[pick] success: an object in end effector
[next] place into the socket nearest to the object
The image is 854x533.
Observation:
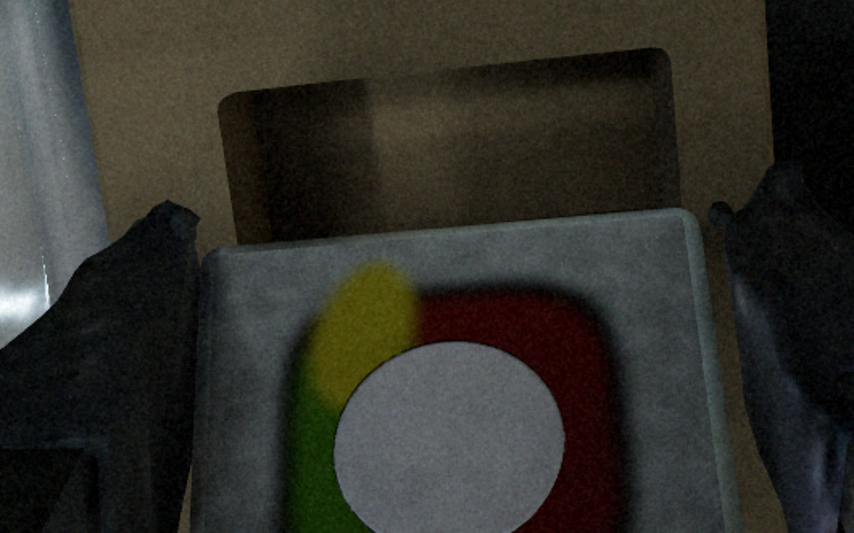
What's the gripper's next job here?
Tilt the object's tail end 34° to the near side, pivoting on its leading end. Then push it straight in.
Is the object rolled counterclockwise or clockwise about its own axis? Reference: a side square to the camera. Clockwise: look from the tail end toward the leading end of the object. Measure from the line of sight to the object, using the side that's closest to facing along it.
Counterclockwise
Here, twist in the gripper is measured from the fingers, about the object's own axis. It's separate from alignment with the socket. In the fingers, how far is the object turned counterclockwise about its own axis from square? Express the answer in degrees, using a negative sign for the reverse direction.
+3
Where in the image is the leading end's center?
(460, 293)
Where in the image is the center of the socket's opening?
(456, 196)
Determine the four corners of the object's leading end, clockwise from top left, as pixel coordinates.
(198, 241), (697, 198), (696, 340), (250, 376)
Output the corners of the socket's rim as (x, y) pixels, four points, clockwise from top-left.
(214, 92), (669, 45), (688, 296), (252, 341)
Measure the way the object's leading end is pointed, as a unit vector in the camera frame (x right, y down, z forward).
[-0.04, -0.77, 0.64]
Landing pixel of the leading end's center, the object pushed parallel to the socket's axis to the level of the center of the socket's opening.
(457, 195)
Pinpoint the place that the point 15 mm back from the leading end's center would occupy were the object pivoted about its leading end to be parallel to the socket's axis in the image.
(462, 382)
